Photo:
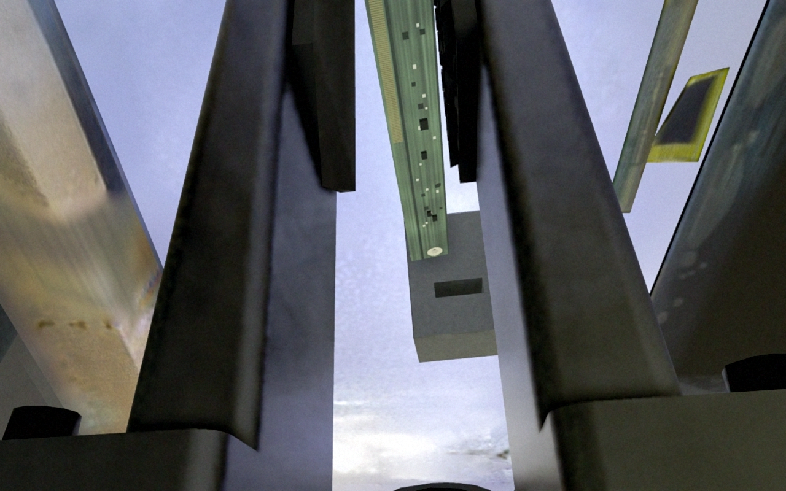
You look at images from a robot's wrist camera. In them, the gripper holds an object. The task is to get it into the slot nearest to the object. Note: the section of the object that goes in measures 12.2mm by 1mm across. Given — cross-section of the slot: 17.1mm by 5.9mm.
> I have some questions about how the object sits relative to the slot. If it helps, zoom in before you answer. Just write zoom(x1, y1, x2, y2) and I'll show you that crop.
zoom(360, 160, 550, 350)
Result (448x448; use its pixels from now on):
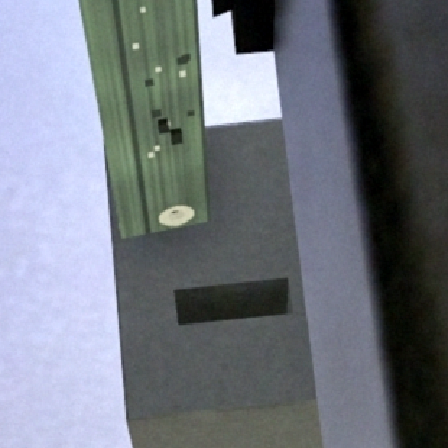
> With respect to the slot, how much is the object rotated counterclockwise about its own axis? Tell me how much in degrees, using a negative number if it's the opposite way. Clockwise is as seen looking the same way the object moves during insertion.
+6
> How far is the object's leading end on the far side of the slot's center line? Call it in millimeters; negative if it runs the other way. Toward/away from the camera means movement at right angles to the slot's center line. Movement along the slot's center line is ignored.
+0.4
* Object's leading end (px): (165, 226)
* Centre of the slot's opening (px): (232, 301)
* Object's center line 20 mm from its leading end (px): (156, 148)
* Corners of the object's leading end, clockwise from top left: (120, 232), (209, 214), (211, 221), (121, 239)
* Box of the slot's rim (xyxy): [173, 277, 293, 325]
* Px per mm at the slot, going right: 6.8
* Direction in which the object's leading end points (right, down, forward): [0.11, 0.49, 0.86]
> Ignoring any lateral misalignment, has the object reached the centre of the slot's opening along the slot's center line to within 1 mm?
No
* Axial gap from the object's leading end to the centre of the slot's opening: 23.6 mm
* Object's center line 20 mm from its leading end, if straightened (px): (155, 147)
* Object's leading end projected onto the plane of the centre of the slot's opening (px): (175, 303)
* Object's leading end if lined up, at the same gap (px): (228, 224)
